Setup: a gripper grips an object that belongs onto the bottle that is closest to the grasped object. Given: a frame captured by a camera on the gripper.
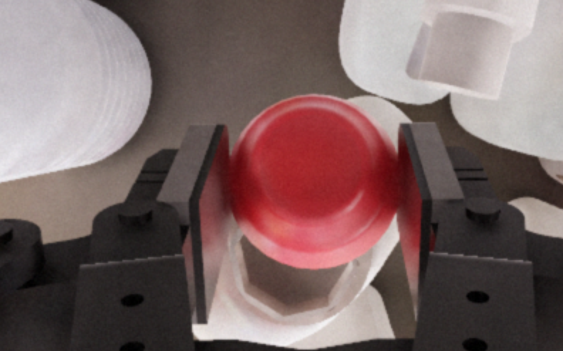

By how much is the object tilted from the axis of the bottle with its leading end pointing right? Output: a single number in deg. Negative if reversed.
1
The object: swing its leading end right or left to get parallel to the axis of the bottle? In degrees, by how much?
left, 1°
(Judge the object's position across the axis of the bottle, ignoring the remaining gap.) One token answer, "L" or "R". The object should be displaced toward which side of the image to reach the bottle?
L
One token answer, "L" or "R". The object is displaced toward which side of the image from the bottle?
R
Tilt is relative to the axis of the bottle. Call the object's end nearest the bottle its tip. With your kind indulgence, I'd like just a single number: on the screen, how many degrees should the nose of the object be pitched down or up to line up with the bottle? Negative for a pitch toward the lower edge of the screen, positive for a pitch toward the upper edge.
+10°
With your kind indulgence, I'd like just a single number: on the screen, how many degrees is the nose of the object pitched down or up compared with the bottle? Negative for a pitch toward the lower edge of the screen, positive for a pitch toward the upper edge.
-10°
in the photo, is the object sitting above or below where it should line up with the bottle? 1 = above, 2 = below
1
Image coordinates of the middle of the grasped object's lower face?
(314, 180)
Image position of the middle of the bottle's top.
(293, 256)
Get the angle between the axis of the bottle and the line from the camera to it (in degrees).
10°
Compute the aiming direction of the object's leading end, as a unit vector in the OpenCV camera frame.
[0.00, 0.14, 0.99]
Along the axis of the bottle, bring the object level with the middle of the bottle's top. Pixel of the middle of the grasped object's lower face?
(314, 177)
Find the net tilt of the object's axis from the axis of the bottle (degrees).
10°
